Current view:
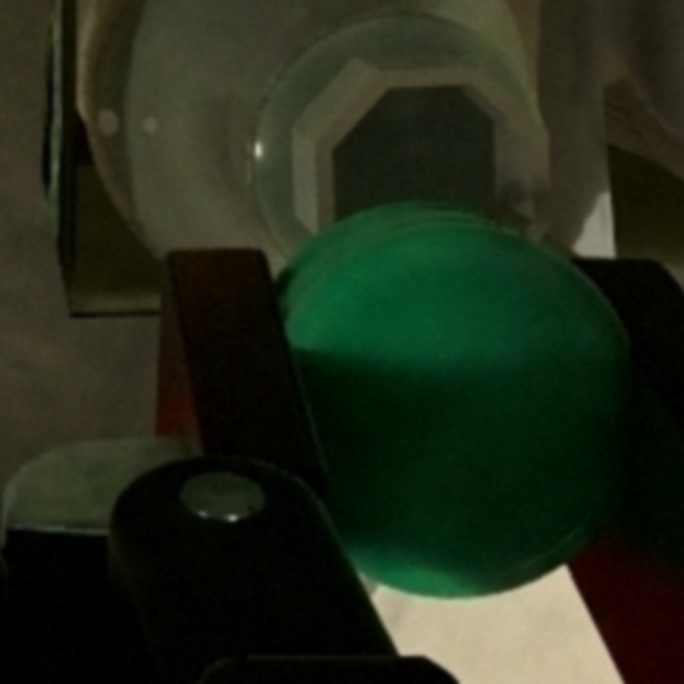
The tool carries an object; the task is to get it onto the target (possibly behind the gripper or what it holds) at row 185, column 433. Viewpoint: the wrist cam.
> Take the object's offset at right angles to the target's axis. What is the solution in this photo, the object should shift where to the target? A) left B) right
B
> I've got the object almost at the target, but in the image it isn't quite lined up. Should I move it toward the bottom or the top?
top
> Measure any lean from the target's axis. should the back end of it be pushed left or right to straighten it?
right
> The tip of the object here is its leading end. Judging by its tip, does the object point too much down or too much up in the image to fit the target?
down
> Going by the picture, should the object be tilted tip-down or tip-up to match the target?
tip-up
